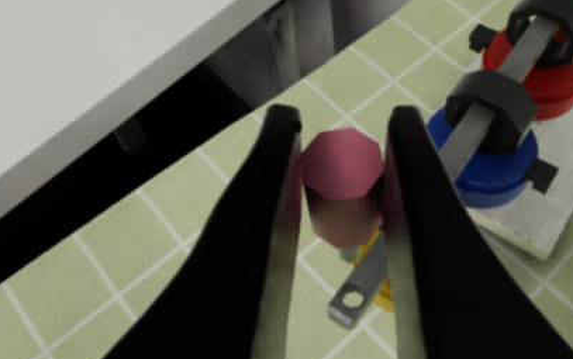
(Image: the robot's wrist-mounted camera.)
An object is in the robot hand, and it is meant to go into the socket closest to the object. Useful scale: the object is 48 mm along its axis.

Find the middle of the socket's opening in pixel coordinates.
(353, 295)

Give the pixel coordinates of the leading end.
(350, 259)

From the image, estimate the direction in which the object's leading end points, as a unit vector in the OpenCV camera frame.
[0.04, 0.55, 0.83]

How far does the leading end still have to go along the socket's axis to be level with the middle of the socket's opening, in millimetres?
27.9 mm

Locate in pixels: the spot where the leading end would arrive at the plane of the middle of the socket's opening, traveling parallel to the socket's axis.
(352, 297)

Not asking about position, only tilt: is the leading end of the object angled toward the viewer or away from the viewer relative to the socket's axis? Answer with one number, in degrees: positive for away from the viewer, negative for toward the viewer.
1

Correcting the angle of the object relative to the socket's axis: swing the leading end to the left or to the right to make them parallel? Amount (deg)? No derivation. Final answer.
1 deg left

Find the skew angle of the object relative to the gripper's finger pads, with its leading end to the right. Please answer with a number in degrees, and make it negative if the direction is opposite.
3
